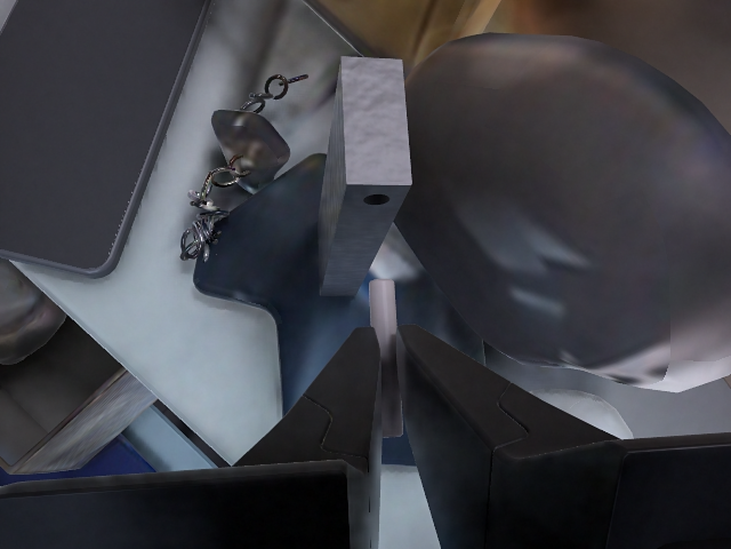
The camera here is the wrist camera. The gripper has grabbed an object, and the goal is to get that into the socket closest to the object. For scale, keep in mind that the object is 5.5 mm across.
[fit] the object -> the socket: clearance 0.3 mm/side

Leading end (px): [381, 280]
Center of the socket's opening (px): [376, 199]
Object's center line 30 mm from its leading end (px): [389, 422]
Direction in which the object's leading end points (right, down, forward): [-0.05, -0.98, 0.20]
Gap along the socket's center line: 20 mm
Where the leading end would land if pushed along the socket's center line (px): [376, 196]
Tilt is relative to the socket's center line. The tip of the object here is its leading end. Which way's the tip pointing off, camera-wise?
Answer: Toward the camera.
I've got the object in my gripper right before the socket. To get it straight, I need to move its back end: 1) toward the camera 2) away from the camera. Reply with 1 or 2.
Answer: 1
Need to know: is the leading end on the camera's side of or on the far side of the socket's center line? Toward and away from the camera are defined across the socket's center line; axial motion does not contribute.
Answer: Camera's side
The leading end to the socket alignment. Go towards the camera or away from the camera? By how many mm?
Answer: Away, 2 mm
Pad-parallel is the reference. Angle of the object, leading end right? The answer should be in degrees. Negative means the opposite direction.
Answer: 0.6
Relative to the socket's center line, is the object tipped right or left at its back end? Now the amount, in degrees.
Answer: Left, 0.2°
